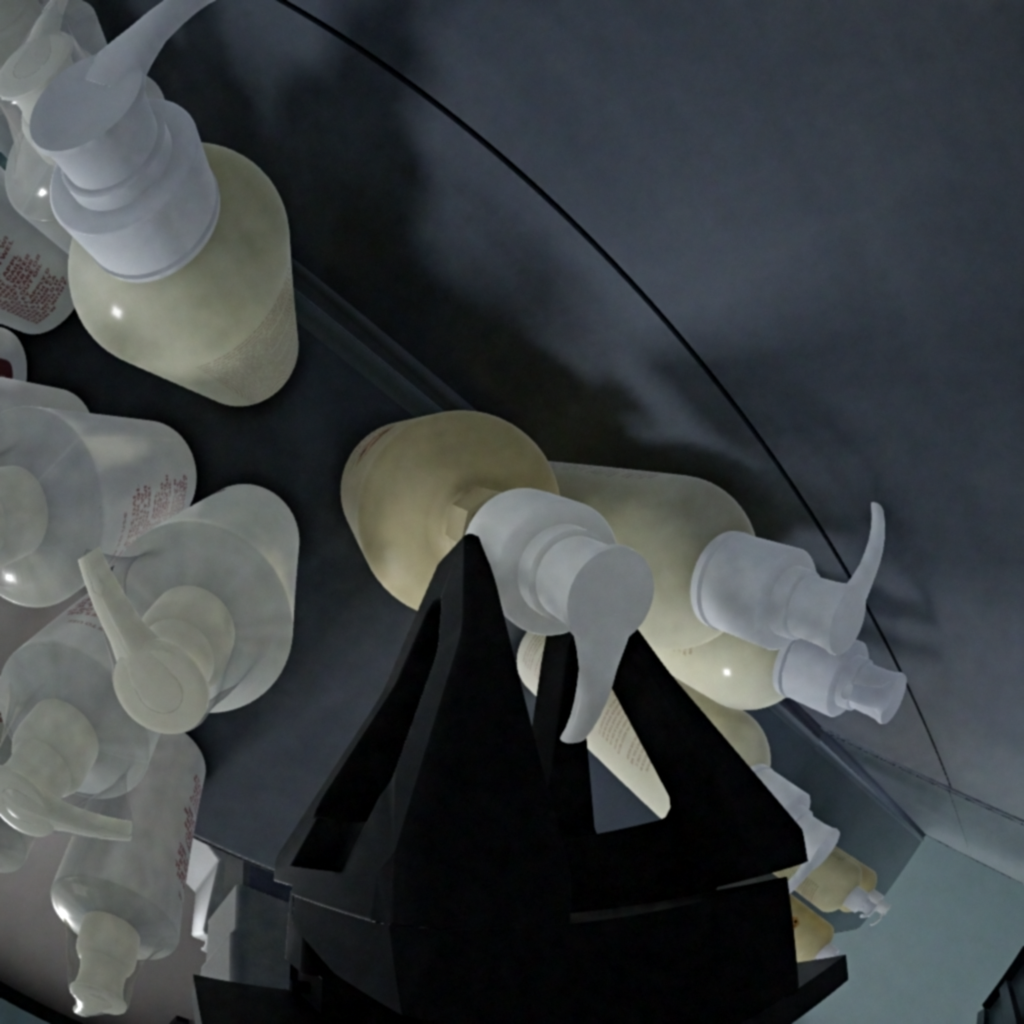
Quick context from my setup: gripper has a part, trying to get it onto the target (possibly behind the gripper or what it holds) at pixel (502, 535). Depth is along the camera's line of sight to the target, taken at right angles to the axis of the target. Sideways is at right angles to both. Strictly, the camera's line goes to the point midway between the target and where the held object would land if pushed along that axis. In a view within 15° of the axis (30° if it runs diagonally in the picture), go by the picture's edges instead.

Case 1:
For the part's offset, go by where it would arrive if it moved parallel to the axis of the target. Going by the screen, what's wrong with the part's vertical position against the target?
It's low
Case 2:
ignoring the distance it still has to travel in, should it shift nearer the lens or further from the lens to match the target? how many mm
further from the lens, 2.1 mm
